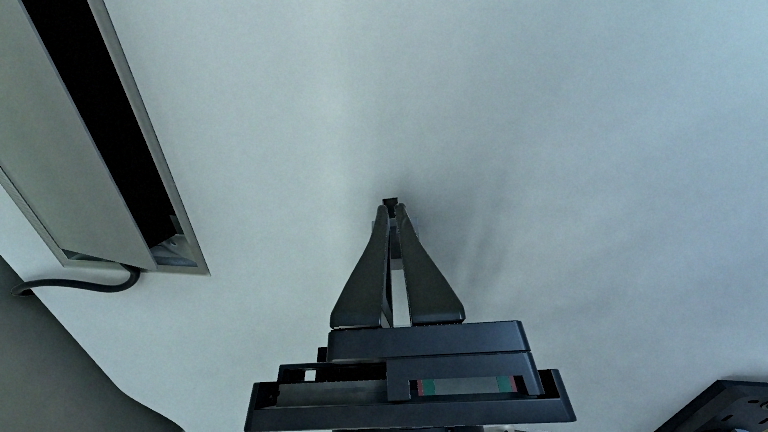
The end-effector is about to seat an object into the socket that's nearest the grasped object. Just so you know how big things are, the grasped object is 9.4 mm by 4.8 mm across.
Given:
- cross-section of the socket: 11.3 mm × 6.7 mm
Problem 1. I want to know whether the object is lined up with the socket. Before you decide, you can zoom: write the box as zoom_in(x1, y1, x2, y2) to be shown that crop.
zoom_in(350, 160, 450, 260)
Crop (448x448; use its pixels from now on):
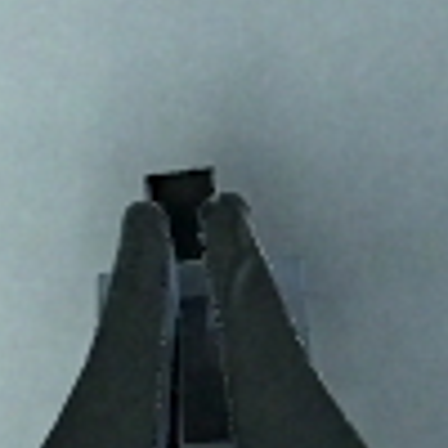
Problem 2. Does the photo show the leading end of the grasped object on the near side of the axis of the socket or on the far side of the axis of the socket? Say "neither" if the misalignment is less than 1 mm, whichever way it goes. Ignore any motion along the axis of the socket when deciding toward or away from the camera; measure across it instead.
Far side
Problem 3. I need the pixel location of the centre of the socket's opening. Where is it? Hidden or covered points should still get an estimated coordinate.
(168, 318)
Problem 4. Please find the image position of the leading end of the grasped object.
(196, 272)
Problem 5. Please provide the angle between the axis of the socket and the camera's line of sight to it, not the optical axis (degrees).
31
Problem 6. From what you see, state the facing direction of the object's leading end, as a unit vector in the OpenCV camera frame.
[0.13, 0.56, 0.82]
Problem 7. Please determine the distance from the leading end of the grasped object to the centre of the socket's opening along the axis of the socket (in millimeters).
6
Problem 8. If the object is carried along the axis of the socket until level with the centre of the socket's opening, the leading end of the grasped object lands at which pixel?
(200, 292)
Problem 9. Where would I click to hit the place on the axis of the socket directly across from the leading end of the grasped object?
(163, 298)
